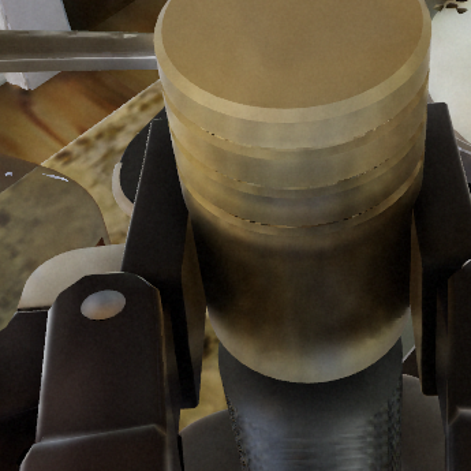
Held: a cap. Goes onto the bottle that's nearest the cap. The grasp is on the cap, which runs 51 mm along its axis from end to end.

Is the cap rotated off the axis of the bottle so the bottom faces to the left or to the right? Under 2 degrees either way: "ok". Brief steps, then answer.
Bottom at [309, 291]
50 mm back along its center line: [292, 25]
If it were straight, that would be at [282, 30]
The difference has a component of 9.9 px to the right
At about 8.96 px/mm, that's 9.9 / 8.96 = 1.1 mm
Its rear end leans asin(1.1 / 50) = 1° that way, so its bottom points to the left
Answer: ok

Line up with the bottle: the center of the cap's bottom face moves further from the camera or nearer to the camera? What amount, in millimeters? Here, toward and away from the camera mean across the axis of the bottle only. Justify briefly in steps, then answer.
Bottom at [309, 291], bottle at [309, 348]
Gap along the axis ≈ 14.7 mm
Pushed straight on, it lands at [314, 346]
Its miss has a component of 2.1 px further from the camera
Scale that way ≈ 5.64 px/mm
Offset = 2.1 / 5.64 = 0.4 mm
Answer: 0.4 mm nearer

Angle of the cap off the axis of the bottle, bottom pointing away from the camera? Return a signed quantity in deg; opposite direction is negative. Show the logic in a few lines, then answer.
Bottom at [309, 291]
50 mm back along its center line: [292, 25]
If it were straight, that would be at [282, 30]
The difference has a component of 3.8 px further from the camera
At about 5.76 px/mm, that's 3.8 / 5.76 = 0.7 mm
Its rear end leans asin(0.7 / 50) = 1° that way, so its bottom points nearer to the camera
Answer: -1

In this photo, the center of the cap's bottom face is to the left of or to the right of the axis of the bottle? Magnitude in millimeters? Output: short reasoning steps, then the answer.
Bottom at [309, 291], bottle at [309, 348]
Gap along the axis ≈ 14.7 mm
Pushed straight on, it lands at [314, 346]
Its miss has a component of 5.4 px to the right
Scale that way ≈ 6.4 px/mm
Offset = 5.4 / 6.4 = 0.8 mm
Answer: 0.8 mm right

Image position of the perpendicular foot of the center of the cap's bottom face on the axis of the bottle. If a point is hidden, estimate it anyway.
[303, 294]
